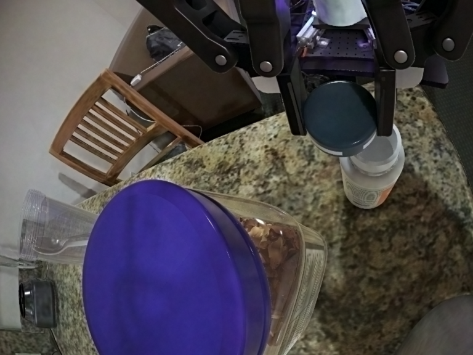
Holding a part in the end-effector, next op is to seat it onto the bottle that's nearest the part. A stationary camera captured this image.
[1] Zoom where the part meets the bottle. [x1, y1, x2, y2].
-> [260, 60, 430, 230]
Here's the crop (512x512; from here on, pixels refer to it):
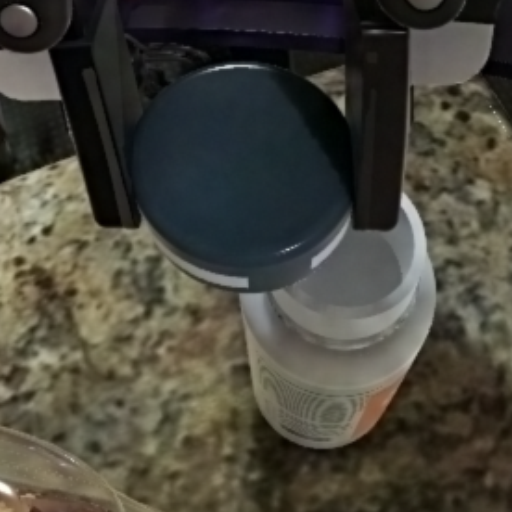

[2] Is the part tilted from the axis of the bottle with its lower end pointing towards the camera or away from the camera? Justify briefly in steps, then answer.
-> If it were straight, the part would be seen about 32° from end-on
It's seen about 28° from end-on
Its rear end leans 32 - 28 = 4° towards the camera, so its lower end points away from the camera
So: away
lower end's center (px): [246, 191]
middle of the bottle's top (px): [344, 237]
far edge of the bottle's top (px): [340, 163]
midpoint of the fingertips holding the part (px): [246, 199]
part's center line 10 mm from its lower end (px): [242, 163]
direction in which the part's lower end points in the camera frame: [0.47, 0.25, 0.85]
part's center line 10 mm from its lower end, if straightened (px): [241, 159]
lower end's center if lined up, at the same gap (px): [351, 170]
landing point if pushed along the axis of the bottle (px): [255, 255]
